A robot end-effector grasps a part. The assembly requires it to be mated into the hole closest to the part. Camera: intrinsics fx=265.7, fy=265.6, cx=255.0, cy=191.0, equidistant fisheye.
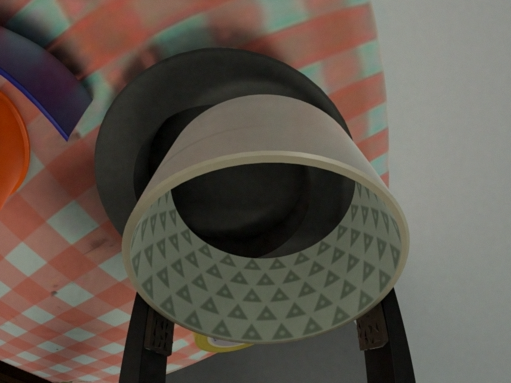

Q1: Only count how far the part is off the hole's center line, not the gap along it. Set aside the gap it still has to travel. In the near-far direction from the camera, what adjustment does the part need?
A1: Move it farther from the camera.
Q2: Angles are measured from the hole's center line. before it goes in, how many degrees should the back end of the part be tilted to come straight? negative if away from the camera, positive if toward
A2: +4°
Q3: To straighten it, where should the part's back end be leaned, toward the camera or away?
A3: It should be leaned toward the camera.
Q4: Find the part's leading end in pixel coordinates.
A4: [263, 195]
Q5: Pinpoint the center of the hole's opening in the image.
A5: [219, 196]
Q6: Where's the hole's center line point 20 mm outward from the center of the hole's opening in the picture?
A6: [212, 222]
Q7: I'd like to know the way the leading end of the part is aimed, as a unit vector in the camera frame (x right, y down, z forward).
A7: [0.00, -0.56, 0.83]
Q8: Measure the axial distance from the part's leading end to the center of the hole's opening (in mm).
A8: 12 mm
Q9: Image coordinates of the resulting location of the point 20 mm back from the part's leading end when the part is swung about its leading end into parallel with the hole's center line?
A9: [264, 225]
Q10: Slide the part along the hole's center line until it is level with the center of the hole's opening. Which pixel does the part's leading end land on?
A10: [262, 181]
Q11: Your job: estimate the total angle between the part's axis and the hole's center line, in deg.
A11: 5°
